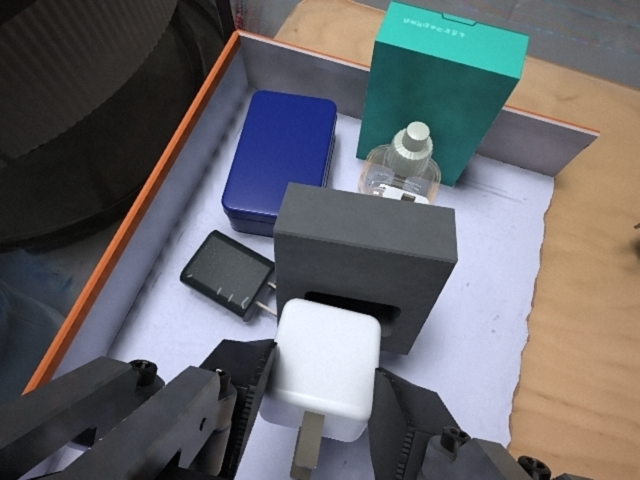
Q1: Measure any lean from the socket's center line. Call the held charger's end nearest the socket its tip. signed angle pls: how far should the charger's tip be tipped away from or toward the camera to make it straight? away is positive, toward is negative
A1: -6°

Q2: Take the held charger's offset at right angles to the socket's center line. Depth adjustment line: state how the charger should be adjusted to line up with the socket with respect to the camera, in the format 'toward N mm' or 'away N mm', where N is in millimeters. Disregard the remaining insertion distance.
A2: away 5 mm

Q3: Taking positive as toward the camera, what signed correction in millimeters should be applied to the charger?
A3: -5 mm

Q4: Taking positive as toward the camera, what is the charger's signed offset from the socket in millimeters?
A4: +5 mm

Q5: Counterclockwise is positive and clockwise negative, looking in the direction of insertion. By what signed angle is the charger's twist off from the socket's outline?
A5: -5°

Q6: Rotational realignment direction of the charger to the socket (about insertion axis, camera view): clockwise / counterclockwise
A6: counterclockwise

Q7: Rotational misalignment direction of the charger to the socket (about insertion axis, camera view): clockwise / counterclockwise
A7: clockwise

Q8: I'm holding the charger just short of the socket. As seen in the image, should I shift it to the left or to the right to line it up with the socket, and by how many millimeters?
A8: To the right, 7 mm
